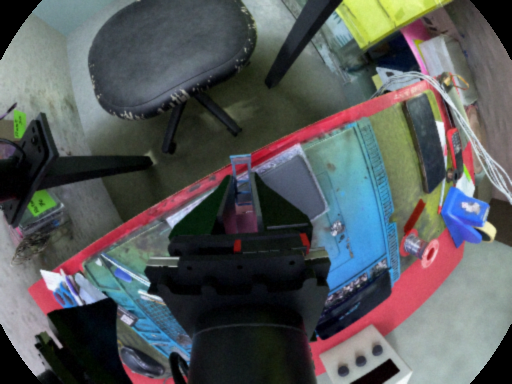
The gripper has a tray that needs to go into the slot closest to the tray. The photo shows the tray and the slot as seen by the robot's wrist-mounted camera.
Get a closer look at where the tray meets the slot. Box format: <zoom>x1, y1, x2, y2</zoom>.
<zoom>200, 130, 300, 230</zoom>
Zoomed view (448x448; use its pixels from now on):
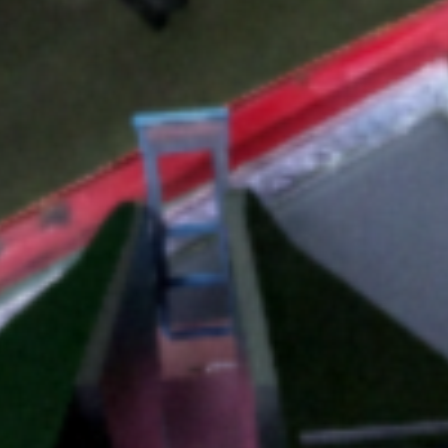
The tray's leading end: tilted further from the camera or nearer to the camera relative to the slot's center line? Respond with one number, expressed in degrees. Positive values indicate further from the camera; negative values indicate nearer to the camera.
9
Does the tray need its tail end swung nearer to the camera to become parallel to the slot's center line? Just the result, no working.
No
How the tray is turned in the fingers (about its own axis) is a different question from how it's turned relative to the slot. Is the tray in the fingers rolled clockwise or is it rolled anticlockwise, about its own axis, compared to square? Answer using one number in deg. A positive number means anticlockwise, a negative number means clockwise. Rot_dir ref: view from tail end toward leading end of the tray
-1
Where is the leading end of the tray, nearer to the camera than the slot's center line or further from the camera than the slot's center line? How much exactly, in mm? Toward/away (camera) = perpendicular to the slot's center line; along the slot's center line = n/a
Hard to tell from this view: probably between 7.0 mm nearer and 6.0 mm further. I'd look again from closer, or from another side.
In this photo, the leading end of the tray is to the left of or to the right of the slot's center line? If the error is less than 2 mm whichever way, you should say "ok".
Left
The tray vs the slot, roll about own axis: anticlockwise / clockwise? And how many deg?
6° clockwise
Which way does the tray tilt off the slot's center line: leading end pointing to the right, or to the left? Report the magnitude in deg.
0°
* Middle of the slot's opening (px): x=235, y=364
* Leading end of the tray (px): x=201, y=337
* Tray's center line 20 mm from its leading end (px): x=192, y=234
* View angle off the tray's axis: 67°
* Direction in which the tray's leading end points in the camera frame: [0.07, 0.94, 0.33]
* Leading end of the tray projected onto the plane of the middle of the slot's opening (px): x=204, y=362
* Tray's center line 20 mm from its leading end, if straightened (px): x=192, y=231
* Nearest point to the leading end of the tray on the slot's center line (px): x=233, y=338
